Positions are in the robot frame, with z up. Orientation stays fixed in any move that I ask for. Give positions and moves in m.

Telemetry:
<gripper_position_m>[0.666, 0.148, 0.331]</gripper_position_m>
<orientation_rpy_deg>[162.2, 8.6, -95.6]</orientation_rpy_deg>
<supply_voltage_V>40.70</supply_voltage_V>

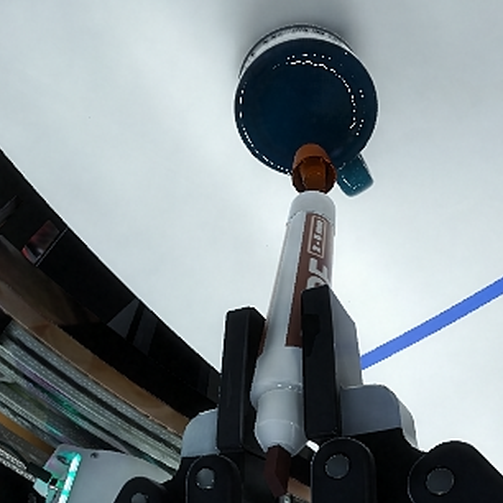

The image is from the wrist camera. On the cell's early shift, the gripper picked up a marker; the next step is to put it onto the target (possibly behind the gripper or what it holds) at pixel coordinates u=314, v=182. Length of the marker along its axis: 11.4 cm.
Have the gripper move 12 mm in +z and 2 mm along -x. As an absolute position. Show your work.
Now at [0.666, 0.148, 0.331]
Move by [-0.002, 0.000, 0.012]
x: 0.666 - 0.002 = 0.664
y: 0.148 + 0.000 = 0.148
z: 0.331 + 0.012 = 0.343
=> [0.664, 0.148, 0.343]
